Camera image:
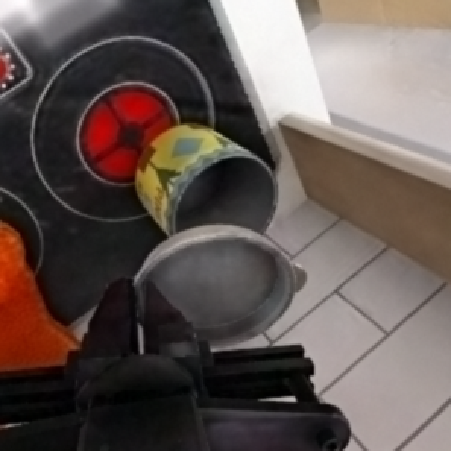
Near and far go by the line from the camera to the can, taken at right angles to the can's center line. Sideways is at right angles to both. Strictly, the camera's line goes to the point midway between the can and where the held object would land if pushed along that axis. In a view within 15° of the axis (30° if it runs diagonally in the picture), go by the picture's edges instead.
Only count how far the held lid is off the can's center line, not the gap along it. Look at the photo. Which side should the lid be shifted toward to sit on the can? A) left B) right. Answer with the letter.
B
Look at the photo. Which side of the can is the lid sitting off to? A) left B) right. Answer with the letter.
A
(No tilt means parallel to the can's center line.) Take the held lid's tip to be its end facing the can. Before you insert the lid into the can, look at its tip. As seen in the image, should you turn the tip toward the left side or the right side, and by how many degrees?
The left side, 20 degrees
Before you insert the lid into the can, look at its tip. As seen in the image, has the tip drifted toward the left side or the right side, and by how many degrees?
The right side, 20 degrees
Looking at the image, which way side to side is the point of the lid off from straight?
Right
